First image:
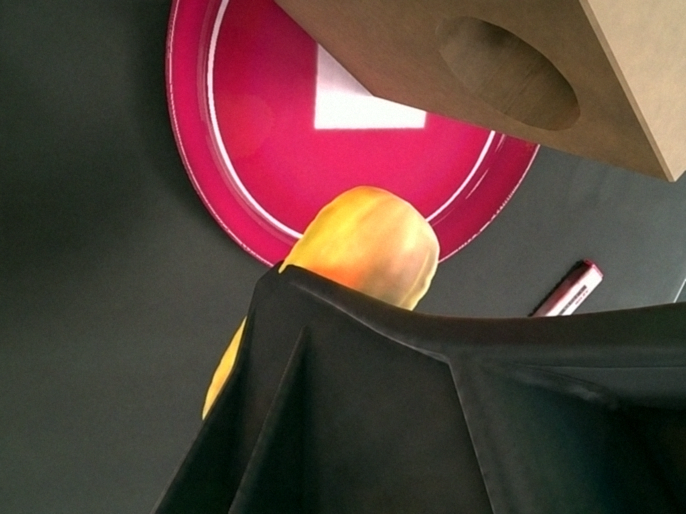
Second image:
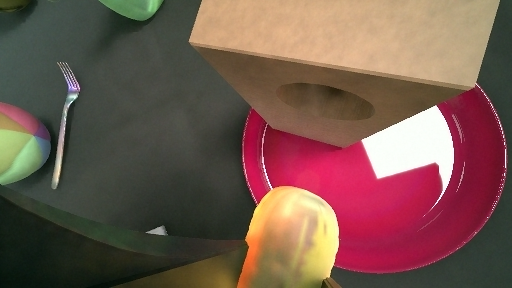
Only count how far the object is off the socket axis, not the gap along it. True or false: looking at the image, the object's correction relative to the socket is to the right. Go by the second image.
False
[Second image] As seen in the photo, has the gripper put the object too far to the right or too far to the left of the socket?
It has put it too far to the right.
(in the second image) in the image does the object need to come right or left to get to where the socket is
left
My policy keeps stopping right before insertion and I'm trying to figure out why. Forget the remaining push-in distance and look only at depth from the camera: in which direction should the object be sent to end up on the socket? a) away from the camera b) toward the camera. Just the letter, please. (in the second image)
b
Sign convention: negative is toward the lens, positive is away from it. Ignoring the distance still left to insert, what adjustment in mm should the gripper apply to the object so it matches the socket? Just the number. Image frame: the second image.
-4.3
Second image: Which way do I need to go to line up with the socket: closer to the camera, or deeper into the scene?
Closer to the camera.
